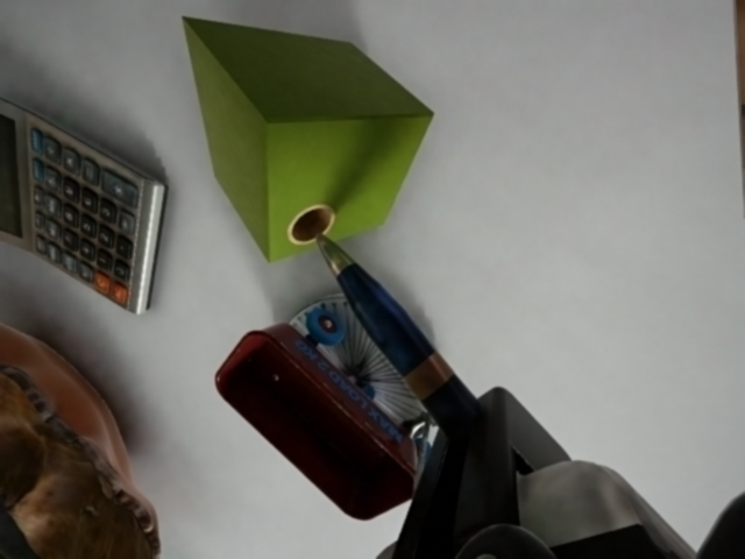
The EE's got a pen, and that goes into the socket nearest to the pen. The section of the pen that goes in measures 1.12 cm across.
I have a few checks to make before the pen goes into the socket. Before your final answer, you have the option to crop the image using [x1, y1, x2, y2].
[270, 180, 460, 370]
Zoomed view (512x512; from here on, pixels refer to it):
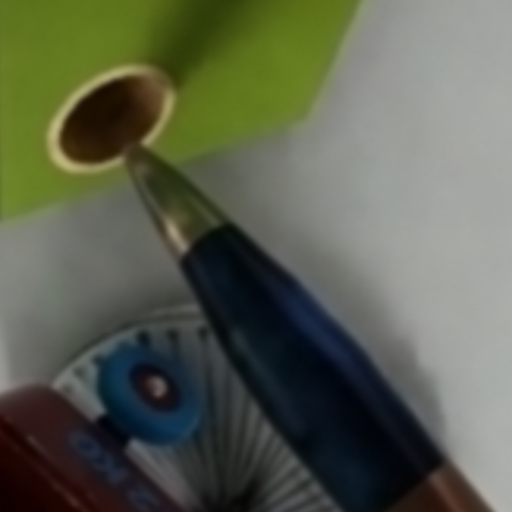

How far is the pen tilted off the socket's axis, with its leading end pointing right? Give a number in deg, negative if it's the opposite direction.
-1.4

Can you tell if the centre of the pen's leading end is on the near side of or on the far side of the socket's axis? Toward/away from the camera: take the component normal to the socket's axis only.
Far side

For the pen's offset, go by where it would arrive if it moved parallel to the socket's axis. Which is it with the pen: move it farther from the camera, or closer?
Move it closer to the camera, 2 mm.

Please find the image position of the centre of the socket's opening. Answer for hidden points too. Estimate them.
[113, 121]

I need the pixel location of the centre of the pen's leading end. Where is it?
[131, 149]

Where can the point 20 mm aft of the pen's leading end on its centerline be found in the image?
[238, 285]

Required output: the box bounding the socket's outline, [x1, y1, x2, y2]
[58, 75, 164, 164]

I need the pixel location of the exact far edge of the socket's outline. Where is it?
[133, 148]

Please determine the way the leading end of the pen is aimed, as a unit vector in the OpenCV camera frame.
[-0.60, -0.73, 0.32]

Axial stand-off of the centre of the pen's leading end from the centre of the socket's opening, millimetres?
3 mm

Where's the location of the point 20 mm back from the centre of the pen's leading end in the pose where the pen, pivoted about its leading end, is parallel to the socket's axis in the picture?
[234, 289]

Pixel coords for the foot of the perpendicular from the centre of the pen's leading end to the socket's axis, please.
[128, 141]

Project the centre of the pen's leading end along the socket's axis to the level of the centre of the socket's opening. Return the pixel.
[117, 130]
